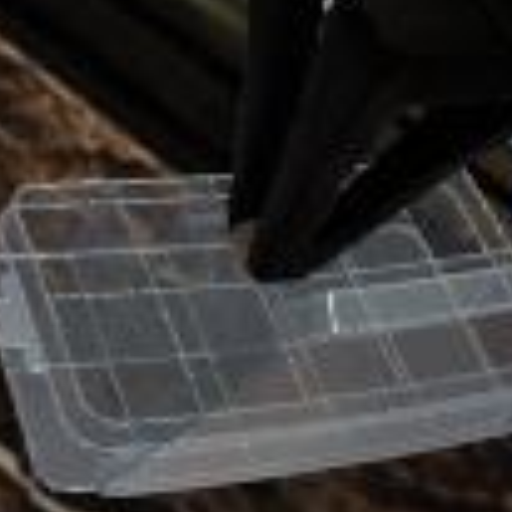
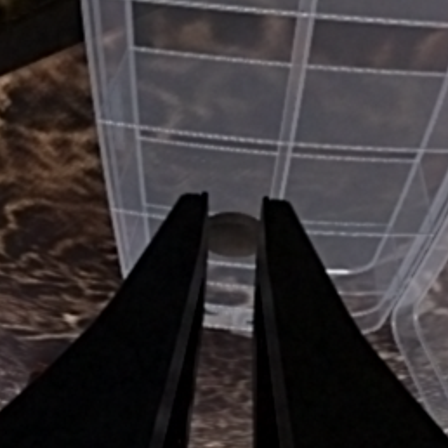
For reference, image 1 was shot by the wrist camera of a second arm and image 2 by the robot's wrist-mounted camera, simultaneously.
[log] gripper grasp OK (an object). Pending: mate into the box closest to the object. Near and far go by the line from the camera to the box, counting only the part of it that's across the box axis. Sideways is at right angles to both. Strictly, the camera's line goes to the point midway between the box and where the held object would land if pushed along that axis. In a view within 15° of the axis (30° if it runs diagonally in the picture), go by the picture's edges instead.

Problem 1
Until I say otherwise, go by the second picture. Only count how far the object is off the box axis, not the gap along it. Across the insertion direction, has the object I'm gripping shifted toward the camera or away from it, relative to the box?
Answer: It has shifted away from the camera.
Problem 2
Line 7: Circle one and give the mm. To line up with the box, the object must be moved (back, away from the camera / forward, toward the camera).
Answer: Forward, toward the camera, 10 mm
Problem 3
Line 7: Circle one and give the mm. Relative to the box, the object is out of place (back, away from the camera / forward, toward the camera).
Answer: Back, away from the camera, 10 mm
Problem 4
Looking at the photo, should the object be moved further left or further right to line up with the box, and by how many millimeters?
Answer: Further left, 8 mm
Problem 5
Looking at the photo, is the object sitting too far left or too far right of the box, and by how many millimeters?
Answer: Too far right, 8 mm
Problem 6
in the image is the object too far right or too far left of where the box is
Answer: too far right
